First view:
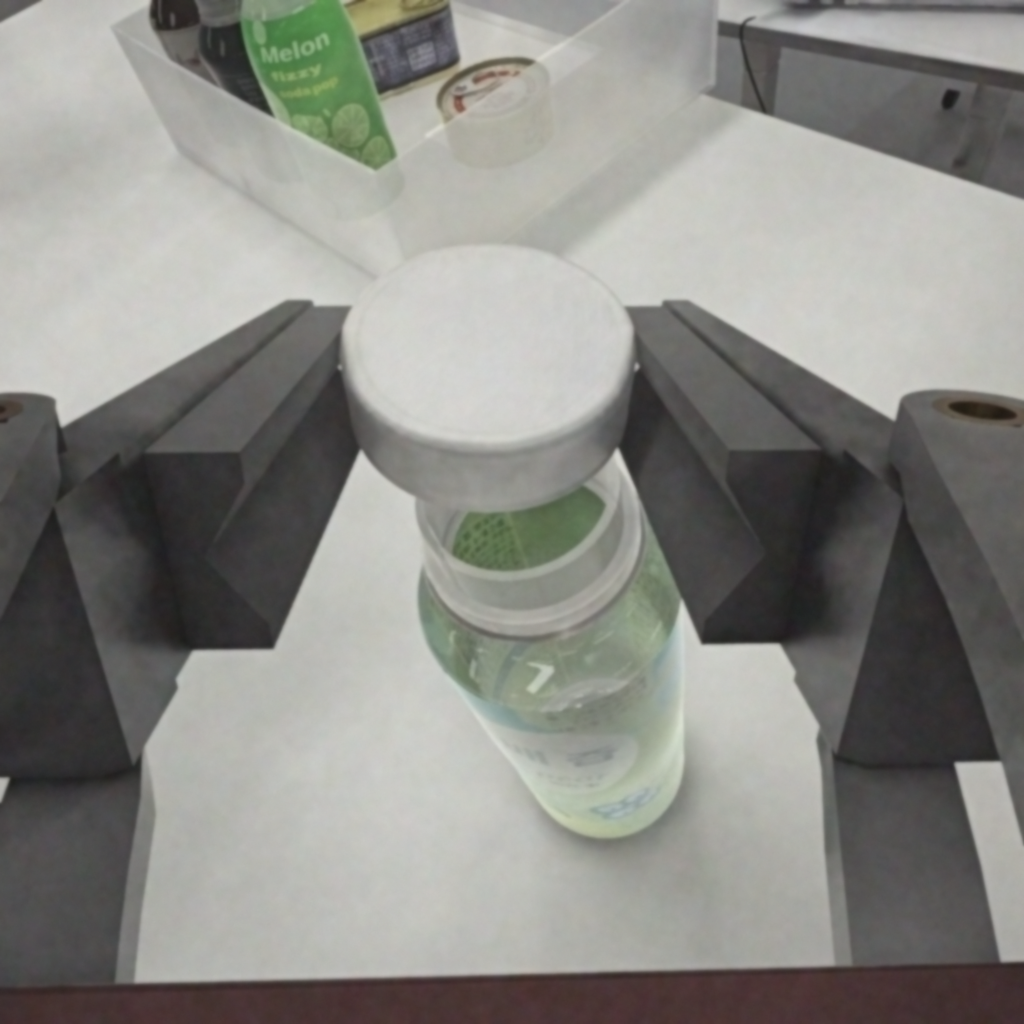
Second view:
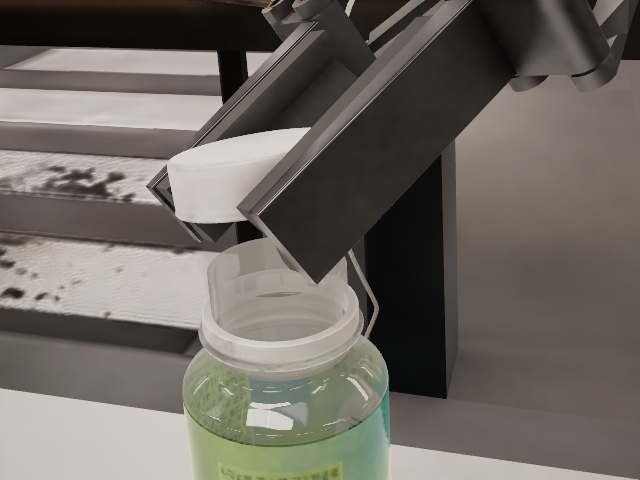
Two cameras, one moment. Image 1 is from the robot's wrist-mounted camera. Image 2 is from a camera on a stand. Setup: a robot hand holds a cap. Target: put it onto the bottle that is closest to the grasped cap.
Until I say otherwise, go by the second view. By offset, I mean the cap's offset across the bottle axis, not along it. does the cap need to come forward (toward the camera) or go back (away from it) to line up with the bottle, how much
back, 1.5 mm
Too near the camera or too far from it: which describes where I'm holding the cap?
Too near the camera.
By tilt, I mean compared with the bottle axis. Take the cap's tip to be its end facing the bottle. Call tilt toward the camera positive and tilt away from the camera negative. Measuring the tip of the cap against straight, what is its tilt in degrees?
+10°
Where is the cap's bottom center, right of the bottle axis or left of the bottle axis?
Left
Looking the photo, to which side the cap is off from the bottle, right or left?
Left
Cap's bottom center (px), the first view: (489, 398)
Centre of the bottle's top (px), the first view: (515, 487)
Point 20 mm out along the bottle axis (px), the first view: (489, 410)
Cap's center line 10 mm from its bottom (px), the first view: (488, 348)
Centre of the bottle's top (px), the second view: (277, 266)
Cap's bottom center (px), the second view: (261, 197)
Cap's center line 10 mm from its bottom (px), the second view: (253, 156)
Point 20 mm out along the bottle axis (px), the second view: (271, 191)
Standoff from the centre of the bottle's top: 19.1 mm
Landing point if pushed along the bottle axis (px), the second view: (266, 269)
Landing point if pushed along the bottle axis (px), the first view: (513, 473)
